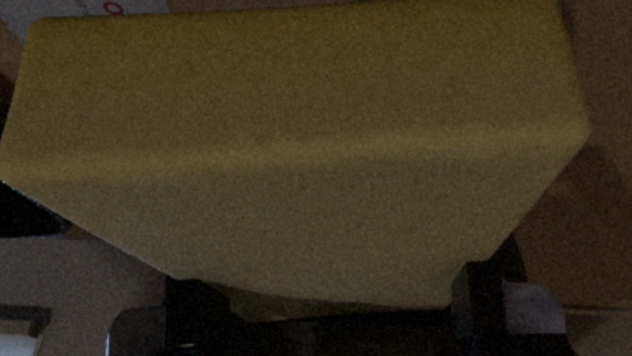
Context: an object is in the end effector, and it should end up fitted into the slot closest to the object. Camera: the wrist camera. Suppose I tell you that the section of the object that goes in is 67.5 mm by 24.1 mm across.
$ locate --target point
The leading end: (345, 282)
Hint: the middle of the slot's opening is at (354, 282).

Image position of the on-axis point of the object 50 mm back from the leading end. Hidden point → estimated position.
(331, 236)
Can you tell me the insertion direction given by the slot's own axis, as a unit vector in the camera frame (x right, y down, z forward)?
[0.01, 0.44, 0.90]
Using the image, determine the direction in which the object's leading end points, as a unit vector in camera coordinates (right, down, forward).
[0.01, 0.36, 0.93]
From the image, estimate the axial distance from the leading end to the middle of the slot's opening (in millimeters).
1.8 mm
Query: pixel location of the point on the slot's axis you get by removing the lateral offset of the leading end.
(353, 280)
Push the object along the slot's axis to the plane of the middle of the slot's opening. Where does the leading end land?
(345, 284)
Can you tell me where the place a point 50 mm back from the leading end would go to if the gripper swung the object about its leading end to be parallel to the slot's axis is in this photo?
(333, 220)
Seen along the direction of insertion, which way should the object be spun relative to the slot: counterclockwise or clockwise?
It should be spun clockwise.
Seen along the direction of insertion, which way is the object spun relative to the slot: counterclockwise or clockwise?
It's spun counterclockwise.
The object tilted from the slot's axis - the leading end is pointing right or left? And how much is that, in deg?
Right, 1°
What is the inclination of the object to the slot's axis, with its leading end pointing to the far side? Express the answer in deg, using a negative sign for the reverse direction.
+5
